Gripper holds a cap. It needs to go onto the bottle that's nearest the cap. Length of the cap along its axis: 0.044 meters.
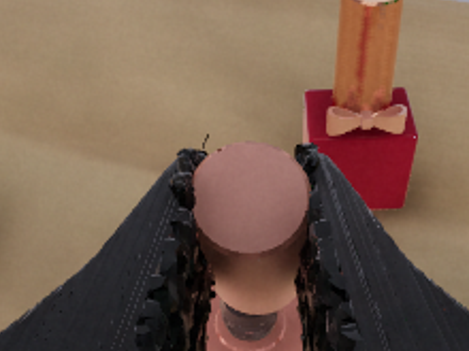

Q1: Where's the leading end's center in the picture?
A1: [257, 268]
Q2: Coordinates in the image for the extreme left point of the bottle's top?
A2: [221, 297]
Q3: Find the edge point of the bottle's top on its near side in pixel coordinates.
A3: [249, 319]
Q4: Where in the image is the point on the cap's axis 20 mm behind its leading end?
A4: [254, 243]
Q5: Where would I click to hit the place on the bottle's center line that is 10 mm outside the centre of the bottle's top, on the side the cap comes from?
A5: [246, 269]
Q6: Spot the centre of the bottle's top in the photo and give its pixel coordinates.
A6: [248, 296]
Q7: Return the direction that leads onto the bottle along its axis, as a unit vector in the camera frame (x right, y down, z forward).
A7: [-0.01, 0.82, 0.57]
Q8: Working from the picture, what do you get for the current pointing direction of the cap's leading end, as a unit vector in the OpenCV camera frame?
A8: [-0.02, 0.55, 0.83]
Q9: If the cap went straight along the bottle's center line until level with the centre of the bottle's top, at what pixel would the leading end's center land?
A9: [258, 297]
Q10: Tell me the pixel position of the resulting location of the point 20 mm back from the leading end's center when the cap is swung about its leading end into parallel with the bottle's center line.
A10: [254, 200]
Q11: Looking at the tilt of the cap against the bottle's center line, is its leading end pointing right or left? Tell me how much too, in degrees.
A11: 1° right
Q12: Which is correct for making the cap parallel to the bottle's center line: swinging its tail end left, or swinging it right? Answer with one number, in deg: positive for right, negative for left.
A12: 1
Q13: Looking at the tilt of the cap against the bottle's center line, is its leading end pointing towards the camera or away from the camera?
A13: away
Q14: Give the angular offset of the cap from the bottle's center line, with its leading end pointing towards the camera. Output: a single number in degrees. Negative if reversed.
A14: -22
